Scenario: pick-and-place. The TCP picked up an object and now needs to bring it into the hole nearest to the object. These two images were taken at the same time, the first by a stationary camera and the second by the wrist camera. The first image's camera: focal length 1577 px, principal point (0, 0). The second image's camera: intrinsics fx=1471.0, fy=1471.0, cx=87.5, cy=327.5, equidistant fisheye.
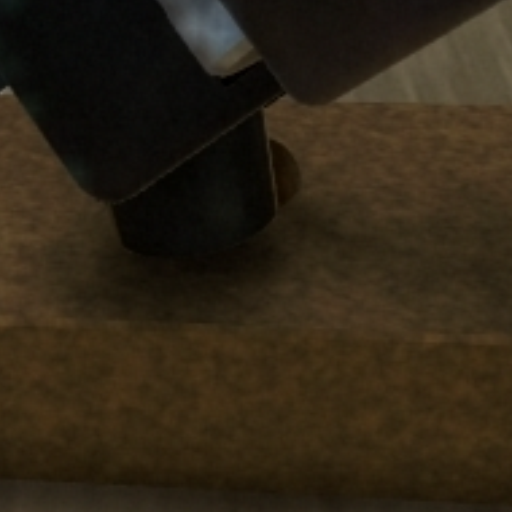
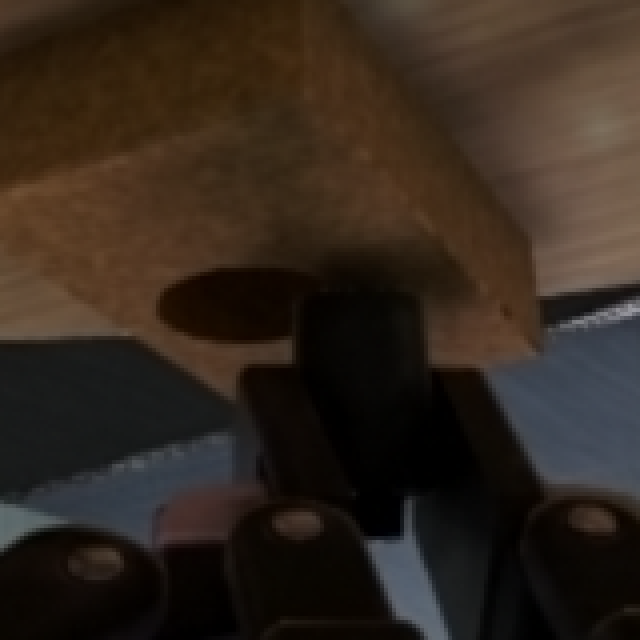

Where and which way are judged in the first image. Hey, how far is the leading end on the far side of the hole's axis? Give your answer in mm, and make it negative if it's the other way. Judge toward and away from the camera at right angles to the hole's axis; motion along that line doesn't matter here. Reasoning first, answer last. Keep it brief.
The first image: leading end at (197, 222), hole at (190, 170)
The second image: leading end at (358, 300), hole at (246, 307)
Let g be the gap along the axis, d the offset away from the first image's camera, and s the offset to the right in the first image
s ≈ 0.7 mm
In the first image it looks -4.8 mm out along the axis: 0.87 g + 0.49 d = -4.8
In the second image it looks 13.3 mm across the axis (right is positive): -0.89 d - 0.46 s = 13.3
Solving: g = 3.1 mm, d = -15.3 mm
Final answer: -15.3
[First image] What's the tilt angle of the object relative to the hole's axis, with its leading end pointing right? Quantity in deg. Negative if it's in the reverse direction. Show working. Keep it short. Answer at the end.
Leading end at (197, 222)
10 mm back along its center line: (175, 124)
If it were straight, that would be at (198, 129)
The difference has a component of 23.3 px left
At about 10.85 px/mm, that's 23.3 / 10.85 = 2.1 mm
Its rear end leans asin(2.1 / 10) = 12° that way, so its leading end points right
Final answer: 12
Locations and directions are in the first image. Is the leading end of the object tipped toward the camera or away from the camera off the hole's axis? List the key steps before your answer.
If it were straight, the object would be seen about 59° from end-on
It's seen about 67° from end-on
Its rear end leans 67 - 59 = 8° away from the camera, so its leading end points toward the camera
Final answer: Toward
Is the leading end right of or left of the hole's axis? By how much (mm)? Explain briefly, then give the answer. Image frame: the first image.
Leading end at (197, 222), hole at (190, 170)
Gap along the axis ≈ 3.1 mm
Pushed straight in, it lands at (196, 250)
Its miss has a component of 7.2 px right
Scale that way ≈ 10.07 px/mm
Offset = 7.2 / 10.07 = 0.7 mm
Final answer: Right, 0.7 mm
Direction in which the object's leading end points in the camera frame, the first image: [0.23, 0.94, 0.24]
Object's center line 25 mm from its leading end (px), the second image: (362, 511)
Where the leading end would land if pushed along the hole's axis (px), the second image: (356, 276)
